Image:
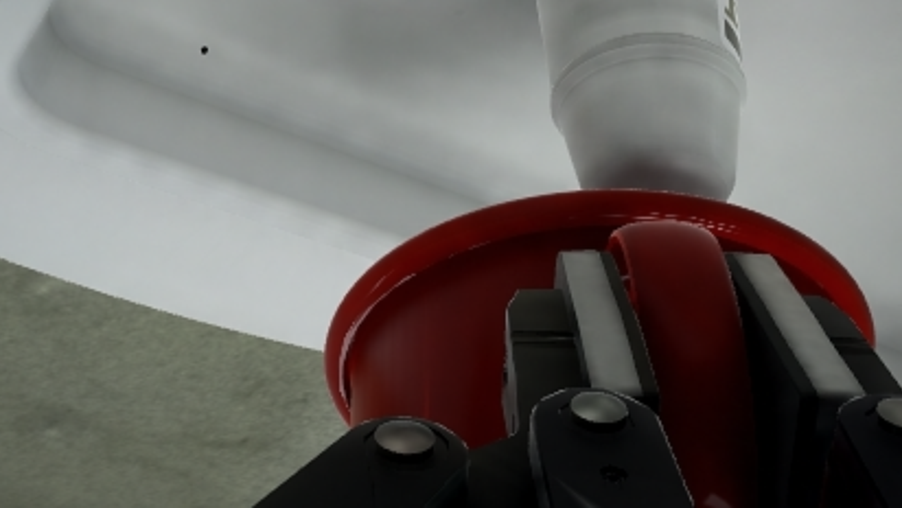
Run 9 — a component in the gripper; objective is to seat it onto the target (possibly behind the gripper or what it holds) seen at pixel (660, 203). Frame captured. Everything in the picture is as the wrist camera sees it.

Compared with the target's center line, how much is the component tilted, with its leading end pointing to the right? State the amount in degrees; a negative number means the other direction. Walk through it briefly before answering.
Leading end at [589, 354]
10 mm back along its center line: [595, 405]
If it were straight, that would be at [593, 408]
The difference has a component of 2.3 px to the right
At about 6.05 px/mm, that's 2.3 / 6.05 = 0.4 mm
Its tail end leans asin(0.4 / 10) = 2° that way, so its leading end points to the left
Final answer: -2
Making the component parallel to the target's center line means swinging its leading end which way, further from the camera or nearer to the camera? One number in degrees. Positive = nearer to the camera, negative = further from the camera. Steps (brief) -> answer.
If it were straight, the component would be seen about 63° from end-on
It's seen about 56° from end-on
Its tail end leans 63 - 56 = 7° nearer to the camera, so its leading end points further from the camera
Final answer: 7
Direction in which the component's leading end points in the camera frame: [0.04, -0.71, 0.70]
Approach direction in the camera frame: [0.05, -0.79, 0.60]
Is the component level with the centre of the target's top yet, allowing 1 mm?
No
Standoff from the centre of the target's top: 30.5 mm
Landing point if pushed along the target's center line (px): [579, 207]
